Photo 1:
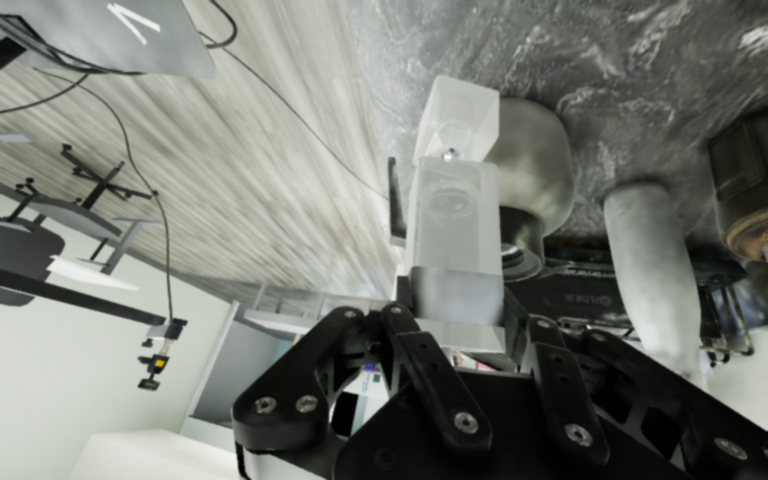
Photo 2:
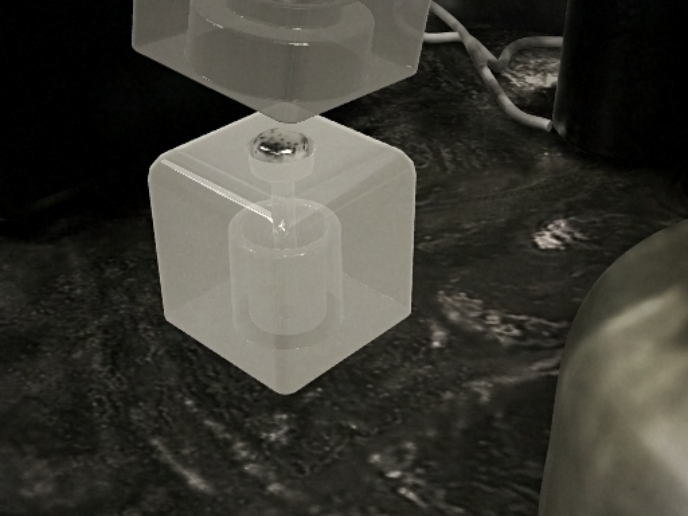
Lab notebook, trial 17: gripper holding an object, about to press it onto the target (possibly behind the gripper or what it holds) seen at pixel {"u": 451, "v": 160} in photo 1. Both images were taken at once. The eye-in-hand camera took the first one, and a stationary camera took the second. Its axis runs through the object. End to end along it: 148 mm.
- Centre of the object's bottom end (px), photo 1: [448, 180]
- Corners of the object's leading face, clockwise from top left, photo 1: [419, 154], [498, 163], [472, 201], [409, 194]
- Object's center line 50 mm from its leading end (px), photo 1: [447, 251]
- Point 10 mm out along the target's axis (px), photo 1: [449, 171]
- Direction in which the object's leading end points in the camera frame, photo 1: [0.09, -0.93, 0.36]
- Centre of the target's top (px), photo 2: [280, 135]
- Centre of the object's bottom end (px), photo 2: [277, 61]
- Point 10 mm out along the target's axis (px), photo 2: [278, 95]
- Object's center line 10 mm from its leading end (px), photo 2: [282, 18]
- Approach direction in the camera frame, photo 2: [0.00, 0.83, 0.55]
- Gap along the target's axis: 0.018 m
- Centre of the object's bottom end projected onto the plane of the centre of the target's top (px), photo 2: [280, 134]
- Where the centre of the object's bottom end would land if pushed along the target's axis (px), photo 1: [451, 159]
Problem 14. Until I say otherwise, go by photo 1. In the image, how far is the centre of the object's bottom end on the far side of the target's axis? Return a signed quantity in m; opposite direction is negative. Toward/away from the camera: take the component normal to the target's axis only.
0.000
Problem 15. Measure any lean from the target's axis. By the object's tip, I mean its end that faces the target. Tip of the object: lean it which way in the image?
Right
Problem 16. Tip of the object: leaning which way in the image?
Left
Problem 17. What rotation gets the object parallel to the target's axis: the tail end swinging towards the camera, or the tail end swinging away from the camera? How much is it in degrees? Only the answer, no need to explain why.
Towards, 7°
